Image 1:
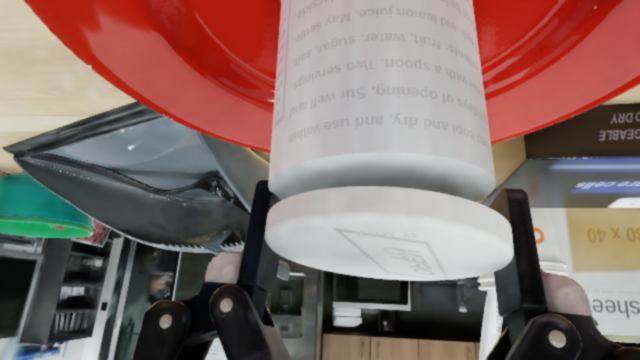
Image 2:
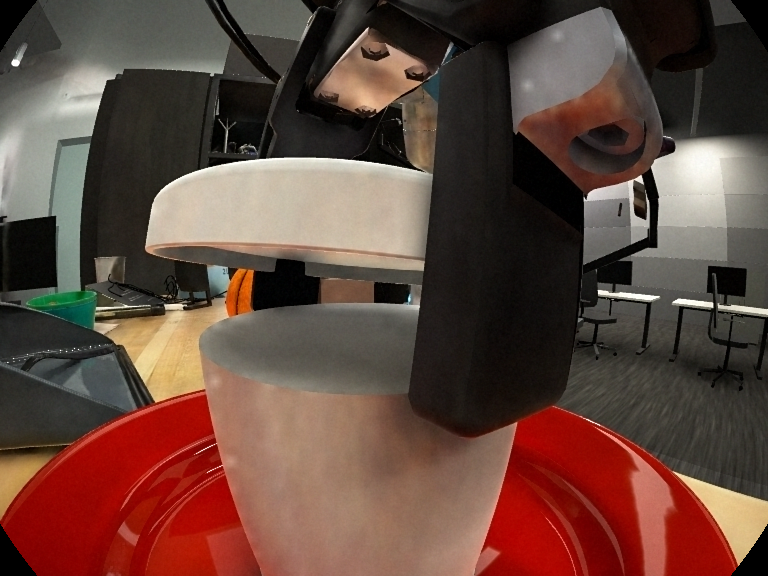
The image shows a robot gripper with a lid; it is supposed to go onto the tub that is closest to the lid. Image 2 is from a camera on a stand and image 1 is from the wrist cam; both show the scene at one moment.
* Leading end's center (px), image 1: (382,232)
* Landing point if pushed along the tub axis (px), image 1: (381,198)
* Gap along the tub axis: 12.0 mm
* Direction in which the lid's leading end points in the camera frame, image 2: [-0.09, 1.00, -0.02]
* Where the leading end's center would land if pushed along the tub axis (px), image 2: (343,330)
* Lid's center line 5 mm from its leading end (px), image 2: (346,251)
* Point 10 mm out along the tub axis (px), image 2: (364,282)
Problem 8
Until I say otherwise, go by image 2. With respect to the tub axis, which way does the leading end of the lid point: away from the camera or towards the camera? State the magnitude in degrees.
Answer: Towards, 6°
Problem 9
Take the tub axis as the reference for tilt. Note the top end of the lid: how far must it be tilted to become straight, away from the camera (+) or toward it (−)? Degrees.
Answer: -6°
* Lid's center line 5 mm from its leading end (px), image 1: (381,246)
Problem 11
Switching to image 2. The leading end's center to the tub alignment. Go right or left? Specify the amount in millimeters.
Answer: Right, 4.5 mm
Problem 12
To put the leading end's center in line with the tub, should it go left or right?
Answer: Right
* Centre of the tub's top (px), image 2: (363,325)
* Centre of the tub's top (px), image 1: (376,194)
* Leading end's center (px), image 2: (343,274)
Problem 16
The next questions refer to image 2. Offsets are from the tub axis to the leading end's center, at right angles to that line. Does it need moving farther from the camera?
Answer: Yes.
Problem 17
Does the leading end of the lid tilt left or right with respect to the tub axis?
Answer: Left
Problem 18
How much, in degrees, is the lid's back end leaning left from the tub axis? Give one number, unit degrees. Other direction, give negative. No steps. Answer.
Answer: -5
